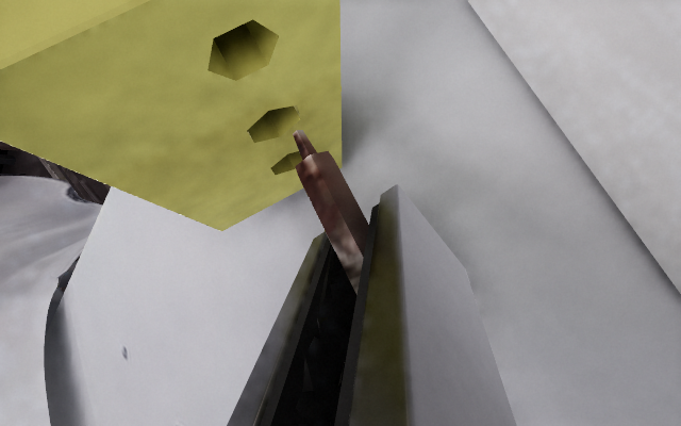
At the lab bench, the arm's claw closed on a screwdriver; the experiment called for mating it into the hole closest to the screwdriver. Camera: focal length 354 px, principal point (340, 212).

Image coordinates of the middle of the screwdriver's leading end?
(297, 133)

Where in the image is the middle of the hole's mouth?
(275, 124)

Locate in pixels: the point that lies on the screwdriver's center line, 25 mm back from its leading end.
(355, 246)

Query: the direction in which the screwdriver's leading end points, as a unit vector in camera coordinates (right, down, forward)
[-0.44, -0.86, 0.25]

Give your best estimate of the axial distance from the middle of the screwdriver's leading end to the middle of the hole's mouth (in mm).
1.9 mm

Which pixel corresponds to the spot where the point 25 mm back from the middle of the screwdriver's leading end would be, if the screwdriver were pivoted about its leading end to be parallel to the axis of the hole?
(361, 245)

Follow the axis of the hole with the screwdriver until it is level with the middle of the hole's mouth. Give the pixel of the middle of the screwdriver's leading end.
(293, 125)

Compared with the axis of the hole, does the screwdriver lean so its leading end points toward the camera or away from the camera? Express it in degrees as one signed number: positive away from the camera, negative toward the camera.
5

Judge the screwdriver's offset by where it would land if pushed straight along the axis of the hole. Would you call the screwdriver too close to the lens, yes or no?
No

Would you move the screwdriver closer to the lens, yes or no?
Yes

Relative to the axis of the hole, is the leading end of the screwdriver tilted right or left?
Right

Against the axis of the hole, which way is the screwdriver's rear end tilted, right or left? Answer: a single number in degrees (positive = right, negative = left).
-2

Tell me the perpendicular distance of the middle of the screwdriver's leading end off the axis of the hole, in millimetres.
4.9 mm

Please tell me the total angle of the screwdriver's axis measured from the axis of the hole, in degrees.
5°
